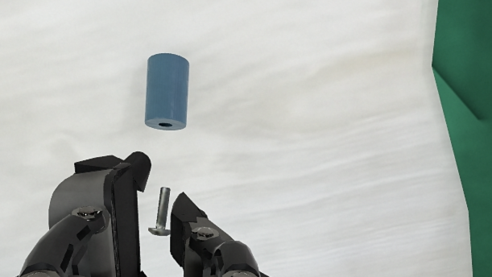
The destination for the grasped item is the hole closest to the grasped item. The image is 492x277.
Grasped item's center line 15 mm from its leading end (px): [161, 218]
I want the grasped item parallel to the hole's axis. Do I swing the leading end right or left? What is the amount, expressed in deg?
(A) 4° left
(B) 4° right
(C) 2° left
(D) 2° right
A
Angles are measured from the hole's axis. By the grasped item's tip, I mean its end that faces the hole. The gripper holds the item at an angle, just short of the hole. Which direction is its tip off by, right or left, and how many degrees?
Right, 4 degrees
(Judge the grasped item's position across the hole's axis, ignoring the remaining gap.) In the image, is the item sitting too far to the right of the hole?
Yes
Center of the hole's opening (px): [165, 124]
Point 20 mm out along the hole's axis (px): [163, 168]
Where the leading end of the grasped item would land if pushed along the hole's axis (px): [168, 126]
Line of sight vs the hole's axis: 74°
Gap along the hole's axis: 28.6 mm
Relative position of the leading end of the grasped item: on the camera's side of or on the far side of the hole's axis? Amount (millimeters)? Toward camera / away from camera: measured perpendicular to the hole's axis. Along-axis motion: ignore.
2.9 mm to the far side
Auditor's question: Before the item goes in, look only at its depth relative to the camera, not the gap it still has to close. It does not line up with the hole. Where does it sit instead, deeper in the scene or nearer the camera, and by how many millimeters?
Deeper in the scene, 2.9 mm
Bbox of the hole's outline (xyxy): [158, 122, 172, 126]
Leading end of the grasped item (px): [165, 187]
